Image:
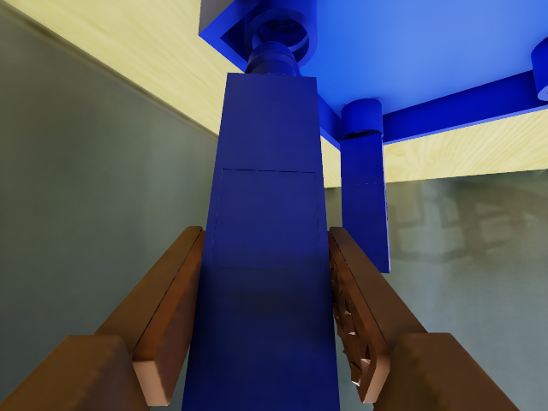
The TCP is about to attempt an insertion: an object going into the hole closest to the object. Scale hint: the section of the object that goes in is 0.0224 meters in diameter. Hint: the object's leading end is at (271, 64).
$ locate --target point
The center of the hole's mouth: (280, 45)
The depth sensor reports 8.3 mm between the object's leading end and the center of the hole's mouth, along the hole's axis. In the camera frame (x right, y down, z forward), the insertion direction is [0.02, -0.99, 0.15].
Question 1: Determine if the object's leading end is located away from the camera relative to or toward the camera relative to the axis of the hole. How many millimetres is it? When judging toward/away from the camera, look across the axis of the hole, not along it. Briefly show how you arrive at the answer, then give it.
Leading end at (271, 64), hole at (280, 45)
Gap along the axis ≈ 8.3 mm
Pushed straight in, it lands at (272, 48)
Its miss has a component of 2.8 px away from the camera
Scale that way ≈ 1.97 px/mm
Offset = 2.8 / 1.97 = 1.4 mm
Final answer: 1.4 mm away
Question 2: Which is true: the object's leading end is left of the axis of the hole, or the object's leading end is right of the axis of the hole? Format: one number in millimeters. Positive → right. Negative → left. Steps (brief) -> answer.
Leading end at (271, 64), hole at (280, 45)
Gap along the axis ≈ 8.3 mm
Pushed straight in, it lands at (272, 48)
Its miss has a component of 8.3 px left
Scale that way ≈ 2.29 px/mm
Offset = 8.3 / 2.29 = 3.6 mm
Final answer: -3.6
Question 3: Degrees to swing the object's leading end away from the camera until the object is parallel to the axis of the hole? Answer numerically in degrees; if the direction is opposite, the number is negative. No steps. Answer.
-13
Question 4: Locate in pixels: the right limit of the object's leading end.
(295, 65)
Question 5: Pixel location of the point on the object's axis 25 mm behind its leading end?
(270, 109)
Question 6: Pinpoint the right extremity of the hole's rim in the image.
(309, 46)
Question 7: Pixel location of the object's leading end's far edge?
(271, 85)
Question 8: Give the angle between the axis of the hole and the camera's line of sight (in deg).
46
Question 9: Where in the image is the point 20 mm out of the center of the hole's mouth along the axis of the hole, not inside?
(279, 87)
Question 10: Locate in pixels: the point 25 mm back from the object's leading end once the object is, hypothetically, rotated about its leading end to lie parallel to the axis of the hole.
(270, 118)
